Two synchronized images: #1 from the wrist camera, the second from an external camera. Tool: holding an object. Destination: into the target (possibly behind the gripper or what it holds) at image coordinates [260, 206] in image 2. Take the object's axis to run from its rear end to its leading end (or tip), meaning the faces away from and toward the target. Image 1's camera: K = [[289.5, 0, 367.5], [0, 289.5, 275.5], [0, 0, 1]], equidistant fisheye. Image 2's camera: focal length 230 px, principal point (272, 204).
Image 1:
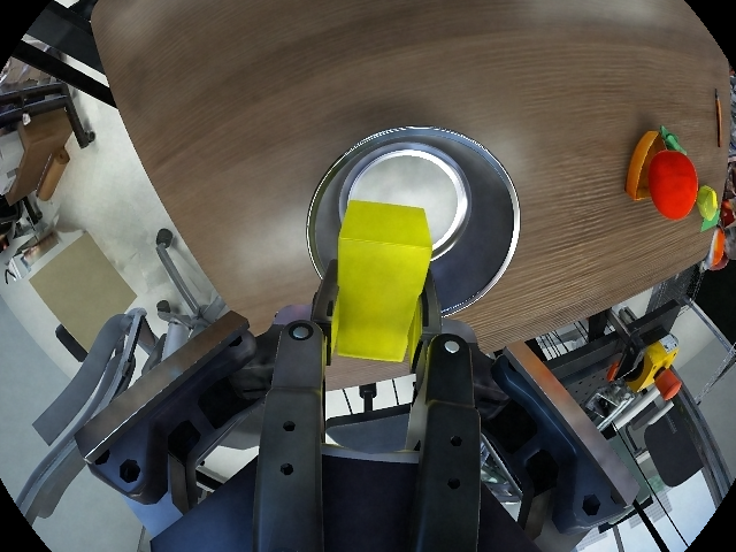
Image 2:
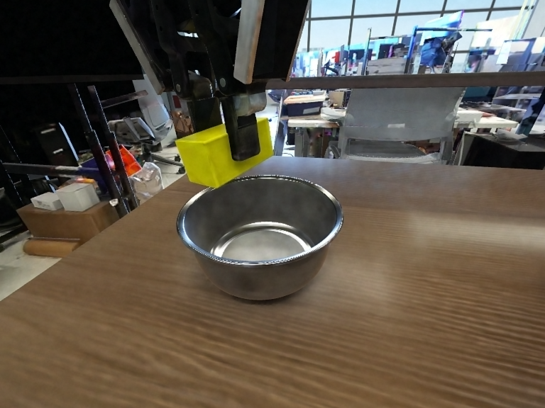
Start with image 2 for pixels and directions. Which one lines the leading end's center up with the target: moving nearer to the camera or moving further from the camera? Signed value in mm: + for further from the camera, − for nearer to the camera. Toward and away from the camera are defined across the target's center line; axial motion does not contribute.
-15.5

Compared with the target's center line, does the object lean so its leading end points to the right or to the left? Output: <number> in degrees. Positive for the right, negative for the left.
7

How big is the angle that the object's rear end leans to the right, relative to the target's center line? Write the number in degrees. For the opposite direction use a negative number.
-7

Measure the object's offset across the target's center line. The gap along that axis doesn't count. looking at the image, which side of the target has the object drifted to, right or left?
left

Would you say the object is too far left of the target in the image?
Yes
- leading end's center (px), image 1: (379, 264)
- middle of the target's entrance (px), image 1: (419, 241)
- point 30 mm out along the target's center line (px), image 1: (431, 272)
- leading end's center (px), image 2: (234, 168)
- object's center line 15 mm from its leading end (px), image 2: (229, 148)
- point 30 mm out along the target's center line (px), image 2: (258, 168)
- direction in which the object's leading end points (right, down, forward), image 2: [0.14, 0.86, 0.50]
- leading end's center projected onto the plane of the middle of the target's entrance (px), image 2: (238, 198)
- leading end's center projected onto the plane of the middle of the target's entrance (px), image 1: (376, 238)
